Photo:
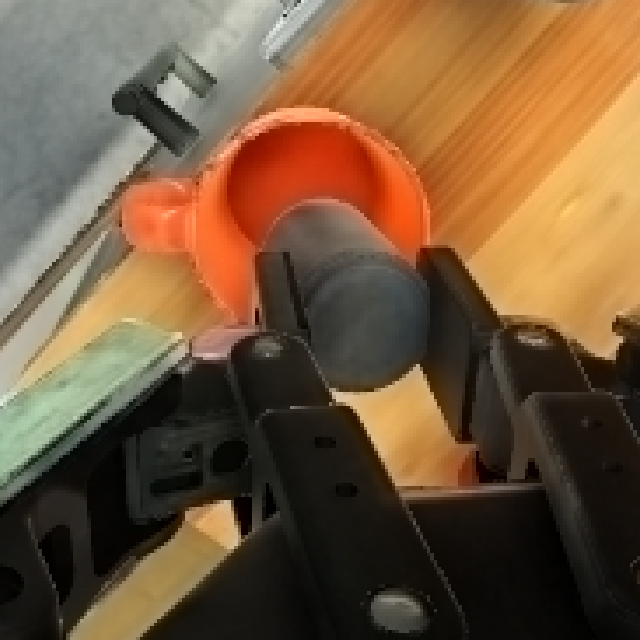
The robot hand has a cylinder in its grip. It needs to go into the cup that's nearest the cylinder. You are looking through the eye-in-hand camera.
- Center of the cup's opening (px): [309, 234]
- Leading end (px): [320, 255]
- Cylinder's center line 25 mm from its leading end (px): [337, 284]
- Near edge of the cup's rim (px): [288, 124]
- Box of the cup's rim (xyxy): [196, 123, 421, 338]
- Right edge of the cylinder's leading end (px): [377, 243]
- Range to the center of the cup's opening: 21.3 cm
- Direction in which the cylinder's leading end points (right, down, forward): [-0.05, -0.16, 0.99]
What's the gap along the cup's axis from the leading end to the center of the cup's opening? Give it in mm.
Unclear at this size: probably 0 to 8 mm. A closer look would help.
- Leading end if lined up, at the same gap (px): [310, 237]
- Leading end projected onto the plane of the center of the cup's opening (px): [319, 253]
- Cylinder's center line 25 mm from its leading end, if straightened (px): [328, 296]
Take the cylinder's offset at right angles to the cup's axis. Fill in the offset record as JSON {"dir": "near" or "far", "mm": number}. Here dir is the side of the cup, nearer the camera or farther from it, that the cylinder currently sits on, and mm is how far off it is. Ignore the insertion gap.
{"dir": "far", "mm": 5.1}
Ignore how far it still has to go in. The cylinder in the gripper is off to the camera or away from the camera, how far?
Away from the camera, 5.1 mm.
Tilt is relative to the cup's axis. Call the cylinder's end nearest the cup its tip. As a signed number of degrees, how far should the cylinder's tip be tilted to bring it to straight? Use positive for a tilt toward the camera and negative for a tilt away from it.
+5°
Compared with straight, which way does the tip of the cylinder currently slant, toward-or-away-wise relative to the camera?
Away from the camera
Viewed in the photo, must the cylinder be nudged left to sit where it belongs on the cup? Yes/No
Yes
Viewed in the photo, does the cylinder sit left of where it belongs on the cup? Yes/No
No
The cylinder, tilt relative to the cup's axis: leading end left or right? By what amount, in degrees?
6 degrees left
